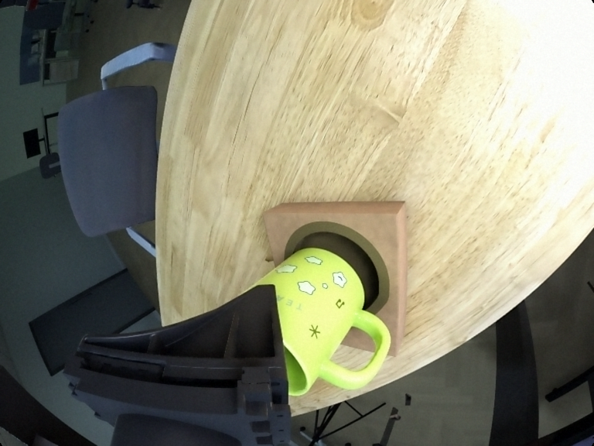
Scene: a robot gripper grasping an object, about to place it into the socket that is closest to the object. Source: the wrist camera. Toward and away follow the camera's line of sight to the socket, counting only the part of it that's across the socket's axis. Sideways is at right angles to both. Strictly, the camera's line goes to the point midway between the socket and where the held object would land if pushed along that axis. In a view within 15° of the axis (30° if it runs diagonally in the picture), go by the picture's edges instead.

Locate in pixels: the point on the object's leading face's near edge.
(346, 260)

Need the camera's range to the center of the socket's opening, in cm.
23.4 cm

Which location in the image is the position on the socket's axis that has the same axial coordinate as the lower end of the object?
(331, 278)

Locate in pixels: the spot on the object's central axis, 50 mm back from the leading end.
(293, 319)

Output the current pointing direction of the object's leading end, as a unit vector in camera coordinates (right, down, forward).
[0.55, -0.36, 0.75]

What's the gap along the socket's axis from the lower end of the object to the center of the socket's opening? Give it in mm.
3.1 mm

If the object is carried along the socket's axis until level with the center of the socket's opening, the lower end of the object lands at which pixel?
(325, 284)

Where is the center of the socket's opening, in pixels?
(332, 276)

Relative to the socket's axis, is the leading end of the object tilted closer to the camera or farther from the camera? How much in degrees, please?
closer, 1°

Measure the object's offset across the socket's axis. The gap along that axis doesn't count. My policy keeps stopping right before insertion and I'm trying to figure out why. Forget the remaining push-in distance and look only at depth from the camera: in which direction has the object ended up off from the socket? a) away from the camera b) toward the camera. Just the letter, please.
a

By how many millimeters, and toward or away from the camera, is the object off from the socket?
14.1 mm away from the camera.
